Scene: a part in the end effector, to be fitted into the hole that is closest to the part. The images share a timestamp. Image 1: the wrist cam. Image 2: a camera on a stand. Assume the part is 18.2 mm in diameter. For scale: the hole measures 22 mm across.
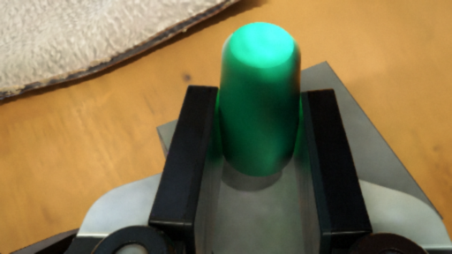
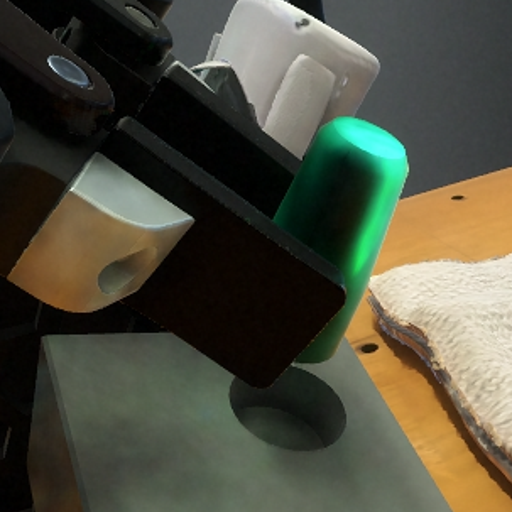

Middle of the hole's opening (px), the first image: [248, 155]
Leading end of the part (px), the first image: [257, 144]
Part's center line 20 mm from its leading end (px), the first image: [263, 92]
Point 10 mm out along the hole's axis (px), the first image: [251, 139]
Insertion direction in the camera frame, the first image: [-0.01, 0.49, 0.87]
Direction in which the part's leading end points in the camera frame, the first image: [0.00, 0.55, 0.83]
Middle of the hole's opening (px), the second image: [288, 404]
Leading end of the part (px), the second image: [288, 326]
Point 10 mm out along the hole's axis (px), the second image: [304, 363]
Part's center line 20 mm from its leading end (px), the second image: [334, 225]
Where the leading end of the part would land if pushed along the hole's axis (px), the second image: [261, 401]
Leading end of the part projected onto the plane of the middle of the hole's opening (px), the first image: [252, 171]
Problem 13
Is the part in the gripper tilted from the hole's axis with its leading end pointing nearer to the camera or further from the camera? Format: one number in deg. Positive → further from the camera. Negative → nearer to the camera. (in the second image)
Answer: -1
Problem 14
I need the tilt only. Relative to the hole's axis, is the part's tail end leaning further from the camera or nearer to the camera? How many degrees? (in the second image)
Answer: Further, 1 degree
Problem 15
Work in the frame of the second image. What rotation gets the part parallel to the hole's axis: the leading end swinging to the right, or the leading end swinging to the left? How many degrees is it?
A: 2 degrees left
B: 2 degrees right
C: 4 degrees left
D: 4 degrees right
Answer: D
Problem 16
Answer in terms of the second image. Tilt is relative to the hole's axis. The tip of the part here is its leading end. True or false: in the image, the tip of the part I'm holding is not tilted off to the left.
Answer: False
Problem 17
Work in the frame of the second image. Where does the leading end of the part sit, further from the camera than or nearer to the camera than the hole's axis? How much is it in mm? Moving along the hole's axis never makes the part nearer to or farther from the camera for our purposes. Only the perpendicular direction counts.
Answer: Nearer, 1.7 mm
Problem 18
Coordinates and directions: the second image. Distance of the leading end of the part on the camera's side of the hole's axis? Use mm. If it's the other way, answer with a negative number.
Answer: 1.7
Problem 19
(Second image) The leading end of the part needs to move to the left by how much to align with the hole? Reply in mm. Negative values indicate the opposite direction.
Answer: -4.7
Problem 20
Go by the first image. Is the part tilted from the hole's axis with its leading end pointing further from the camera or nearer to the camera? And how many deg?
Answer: Nearer, 4 degrees
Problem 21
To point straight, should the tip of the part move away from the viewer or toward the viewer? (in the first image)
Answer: away
